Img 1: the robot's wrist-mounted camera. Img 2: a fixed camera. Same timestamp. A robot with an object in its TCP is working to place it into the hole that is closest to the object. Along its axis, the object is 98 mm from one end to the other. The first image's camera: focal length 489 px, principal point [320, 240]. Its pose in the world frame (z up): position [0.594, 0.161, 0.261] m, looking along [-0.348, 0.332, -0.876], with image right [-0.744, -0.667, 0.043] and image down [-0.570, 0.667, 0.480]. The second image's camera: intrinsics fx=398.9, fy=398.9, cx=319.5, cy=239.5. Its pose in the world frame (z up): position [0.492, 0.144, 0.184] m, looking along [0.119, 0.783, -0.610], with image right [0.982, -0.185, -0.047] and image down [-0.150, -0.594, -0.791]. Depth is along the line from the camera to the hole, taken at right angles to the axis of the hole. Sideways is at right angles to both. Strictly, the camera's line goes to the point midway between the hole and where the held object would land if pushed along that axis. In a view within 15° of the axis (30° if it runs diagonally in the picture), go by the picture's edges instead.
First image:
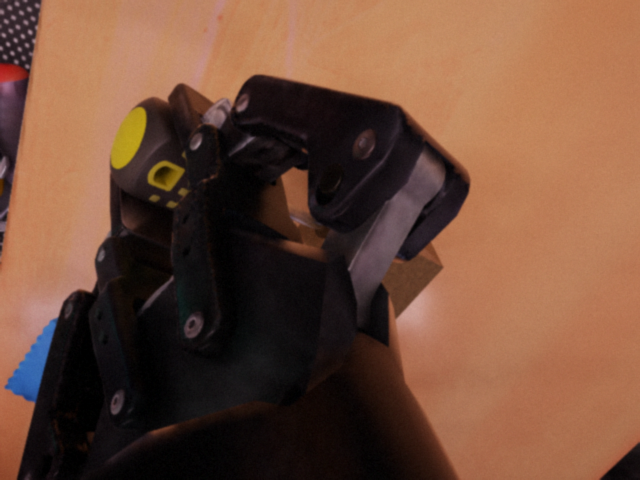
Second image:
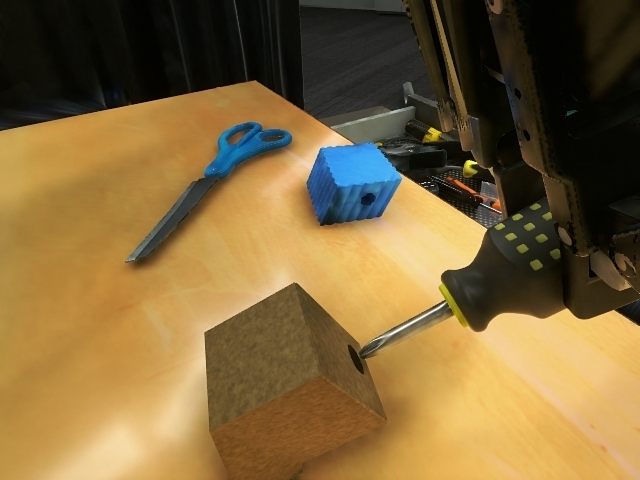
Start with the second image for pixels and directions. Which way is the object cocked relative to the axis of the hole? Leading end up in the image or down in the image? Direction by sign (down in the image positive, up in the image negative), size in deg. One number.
1
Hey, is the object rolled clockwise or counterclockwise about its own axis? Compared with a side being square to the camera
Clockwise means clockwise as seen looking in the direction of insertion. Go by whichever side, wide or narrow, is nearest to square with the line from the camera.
clockwise
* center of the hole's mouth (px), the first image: [324, 226]
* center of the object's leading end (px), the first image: [321, 225]
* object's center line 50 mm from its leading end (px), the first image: [239, 187]
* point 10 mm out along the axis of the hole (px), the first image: [310, 219]
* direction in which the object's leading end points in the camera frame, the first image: [0.65, 0.27, 0.71]
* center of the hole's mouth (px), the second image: [355, 359]
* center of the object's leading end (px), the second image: [360, 355]
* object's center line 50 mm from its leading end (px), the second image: [484, 289]
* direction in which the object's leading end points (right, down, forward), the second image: [-0.85, 0.51, 0.17]
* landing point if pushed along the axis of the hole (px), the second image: [355, 358]
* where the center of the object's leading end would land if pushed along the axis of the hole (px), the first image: [324, 227]
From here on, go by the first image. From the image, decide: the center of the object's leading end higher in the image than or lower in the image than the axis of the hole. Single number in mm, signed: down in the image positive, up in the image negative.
0.4
